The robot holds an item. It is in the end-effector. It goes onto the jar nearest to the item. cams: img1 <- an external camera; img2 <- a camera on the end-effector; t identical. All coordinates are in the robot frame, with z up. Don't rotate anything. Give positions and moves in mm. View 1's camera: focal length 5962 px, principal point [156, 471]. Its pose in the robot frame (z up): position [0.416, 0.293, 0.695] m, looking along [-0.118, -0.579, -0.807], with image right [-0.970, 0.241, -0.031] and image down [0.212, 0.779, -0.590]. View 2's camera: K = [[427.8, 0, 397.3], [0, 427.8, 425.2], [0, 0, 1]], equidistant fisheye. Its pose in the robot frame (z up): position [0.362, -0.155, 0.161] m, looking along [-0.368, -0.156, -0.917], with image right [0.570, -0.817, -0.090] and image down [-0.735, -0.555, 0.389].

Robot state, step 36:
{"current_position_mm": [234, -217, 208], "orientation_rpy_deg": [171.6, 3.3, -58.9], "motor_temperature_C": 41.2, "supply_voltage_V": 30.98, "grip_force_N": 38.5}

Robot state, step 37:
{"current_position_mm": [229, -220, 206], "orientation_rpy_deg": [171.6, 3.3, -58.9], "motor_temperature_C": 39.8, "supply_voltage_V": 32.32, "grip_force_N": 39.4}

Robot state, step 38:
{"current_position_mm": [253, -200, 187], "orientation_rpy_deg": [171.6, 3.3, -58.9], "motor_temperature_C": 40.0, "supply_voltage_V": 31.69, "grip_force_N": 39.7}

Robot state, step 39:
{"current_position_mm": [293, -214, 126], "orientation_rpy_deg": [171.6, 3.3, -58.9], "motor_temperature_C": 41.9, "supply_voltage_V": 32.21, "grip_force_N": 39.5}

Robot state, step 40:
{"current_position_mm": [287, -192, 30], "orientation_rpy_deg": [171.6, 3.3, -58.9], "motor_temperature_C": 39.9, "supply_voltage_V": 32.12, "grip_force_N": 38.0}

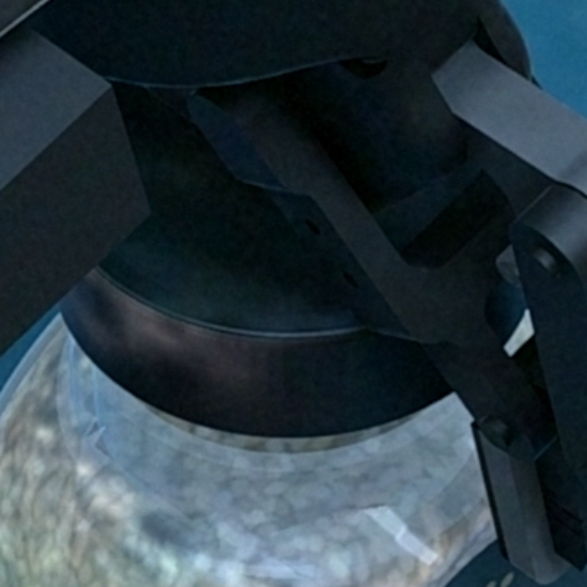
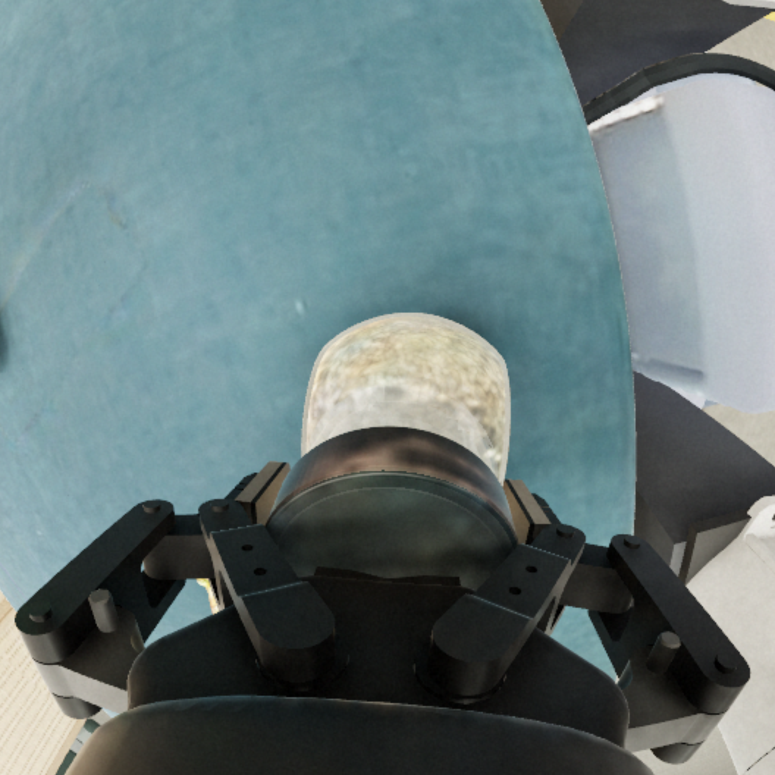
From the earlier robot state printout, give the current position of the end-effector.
[287, -192, 30]

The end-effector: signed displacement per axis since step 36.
[53, 25, -178]

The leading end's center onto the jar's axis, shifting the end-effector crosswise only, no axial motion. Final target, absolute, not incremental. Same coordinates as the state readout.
[288, -191, 30]
